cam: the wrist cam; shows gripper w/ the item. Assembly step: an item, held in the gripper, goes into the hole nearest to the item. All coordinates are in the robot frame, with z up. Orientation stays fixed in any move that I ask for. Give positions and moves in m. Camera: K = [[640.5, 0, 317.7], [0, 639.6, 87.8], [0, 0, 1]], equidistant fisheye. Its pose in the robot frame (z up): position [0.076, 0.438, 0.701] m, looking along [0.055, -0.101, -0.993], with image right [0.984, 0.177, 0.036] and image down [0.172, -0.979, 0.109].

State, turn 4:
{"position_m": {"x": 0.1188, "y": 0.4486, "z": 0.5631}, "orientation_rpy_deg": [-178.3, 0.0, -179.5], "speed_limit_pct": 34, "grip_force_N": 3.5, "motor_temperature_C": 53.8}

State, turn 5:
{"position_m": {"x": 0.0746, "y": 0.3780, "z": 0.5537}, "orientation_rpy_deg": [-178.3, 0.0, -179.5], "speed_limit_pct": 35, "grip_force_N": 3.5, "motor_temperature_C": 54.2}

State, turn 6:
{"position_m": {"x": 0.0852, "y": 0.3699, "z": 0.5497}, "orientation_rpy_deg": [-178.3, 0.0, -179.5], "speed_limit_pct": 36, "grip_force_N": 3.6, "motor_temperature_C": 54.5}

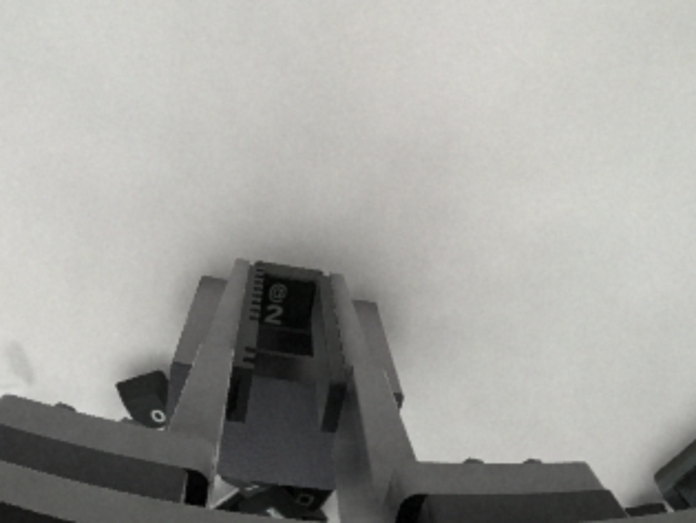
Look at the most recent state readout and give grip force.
3.6 N
